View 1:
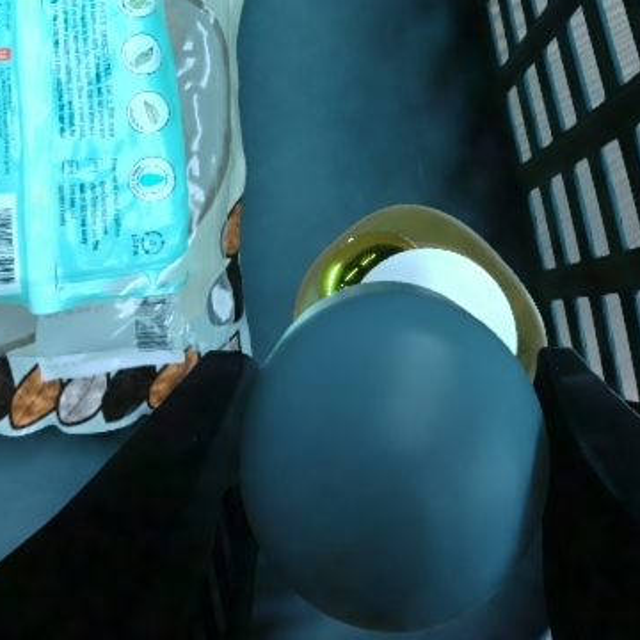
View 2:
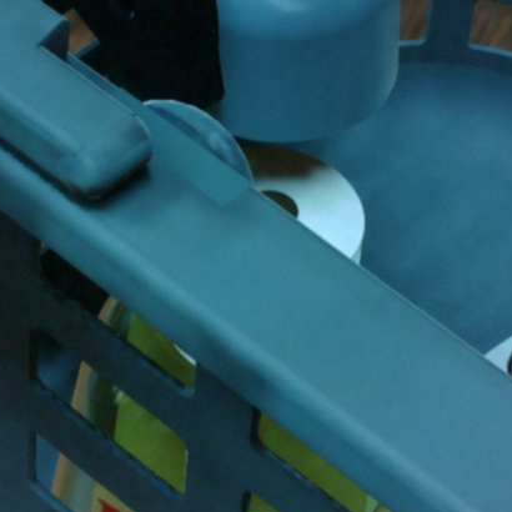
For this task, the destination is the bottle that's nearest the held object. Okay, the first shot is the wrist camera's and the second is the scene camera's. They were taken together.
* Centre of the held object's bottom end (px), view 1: [387, 414]
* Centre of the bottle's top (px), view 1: [428, 337]
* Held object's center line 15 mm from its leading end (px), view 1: [391, 442]
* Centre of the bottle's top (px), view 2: [271, 210]
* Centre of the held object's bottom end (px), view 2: [279, 62]
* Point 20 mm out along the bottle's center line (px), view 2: [286, 114]
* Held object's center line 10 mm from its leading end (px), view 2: [281, 9]
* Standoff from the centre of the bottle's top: 19.1 mm
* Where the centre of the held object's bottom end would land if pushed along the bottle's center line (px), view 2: [266, 153]
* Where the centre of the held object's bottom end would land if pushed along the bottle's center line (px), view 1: [387, 400]

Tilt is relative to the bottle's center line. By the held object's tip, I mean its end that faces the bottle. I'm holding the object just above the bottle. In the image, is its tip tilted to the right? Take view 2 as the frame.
Yes

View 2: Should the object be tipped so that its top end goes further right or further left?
right

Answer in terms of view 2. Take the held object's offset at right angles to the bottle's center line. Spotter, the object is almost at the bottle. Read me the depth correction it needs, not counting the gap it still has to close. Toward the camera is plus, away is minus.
+11.2 mm

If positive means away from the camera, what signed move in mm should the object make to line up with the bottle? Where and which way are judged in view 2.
-11.2 mm

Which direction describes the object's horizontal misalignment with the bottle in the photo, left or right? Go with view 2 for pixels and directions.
Left

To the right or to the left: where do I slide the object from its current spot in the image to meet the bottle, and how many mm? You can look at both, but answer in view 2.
To the right, 2.0 mm

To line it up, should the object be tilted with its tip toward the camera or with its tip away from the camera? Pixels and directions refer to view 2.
Tilt it 2° with its tip away from the camera.

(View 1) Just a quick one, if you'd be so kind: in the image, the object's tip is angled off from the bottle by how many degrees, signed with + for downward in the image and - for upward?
-5°

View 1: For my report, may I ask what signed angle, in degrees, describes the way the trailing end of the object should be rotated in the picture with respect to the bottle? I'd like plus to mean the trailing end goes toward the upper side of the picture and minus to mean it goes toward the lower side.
+5°
